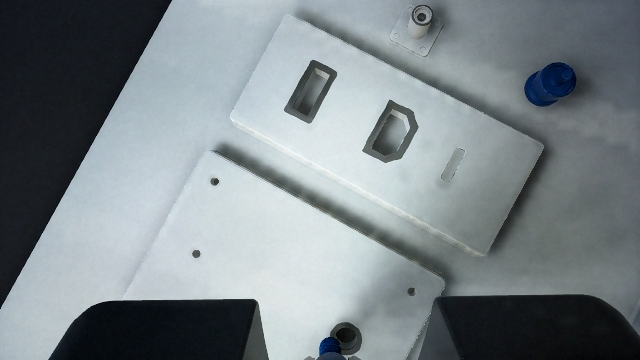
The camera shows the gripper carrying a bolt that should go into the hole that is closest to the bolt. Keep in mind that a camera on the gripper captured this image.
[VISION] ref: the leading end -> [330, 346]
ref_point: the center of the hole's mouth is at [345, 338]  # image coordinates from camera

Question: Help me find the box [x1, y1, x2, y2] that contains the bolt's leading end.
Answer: [319, 336, 341, 357]

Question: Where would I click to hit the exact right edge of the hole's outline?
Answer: [357, 340]

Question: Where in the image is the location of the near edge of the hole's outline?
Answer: [346, 327]

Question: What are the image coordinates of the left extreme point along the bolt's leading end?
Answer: [319, 346]

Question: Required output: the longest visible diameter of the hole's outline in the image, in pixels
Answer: 23 px

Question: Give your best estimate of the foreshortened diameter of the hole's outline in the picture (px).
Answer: 22 px

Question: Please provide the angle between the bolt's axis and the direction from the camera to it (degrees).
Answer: 21.6 degrees

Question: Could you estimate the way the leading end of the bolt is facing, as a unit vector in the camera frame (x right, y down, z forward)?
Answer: [0.00, -0.03, 1.00]

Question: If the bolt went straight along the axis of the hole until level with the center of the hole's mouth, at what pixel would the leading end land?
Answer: [330, 343]

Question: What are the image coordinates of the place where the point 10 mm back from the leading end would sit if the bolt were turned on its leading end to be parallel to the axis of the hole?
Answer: [328, 355]

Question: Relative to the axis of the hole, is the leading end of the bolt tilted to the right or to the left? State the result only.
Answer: Left

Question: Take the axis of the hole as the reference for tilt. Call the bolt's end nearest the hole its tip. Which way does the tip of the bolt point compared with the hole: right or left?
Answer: Left

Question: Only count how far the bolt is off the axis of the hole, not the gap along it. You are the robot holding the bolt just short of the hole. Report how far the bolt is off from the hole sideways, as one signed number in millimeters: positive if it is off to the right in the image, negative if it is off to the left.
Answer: -5.7 mm

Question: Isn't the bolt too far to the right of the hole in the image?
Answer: No

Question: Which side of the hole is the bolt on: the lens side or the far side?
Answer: the far side

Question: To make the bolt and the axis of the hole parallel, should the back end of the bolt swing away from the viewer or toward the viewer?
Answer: Toward
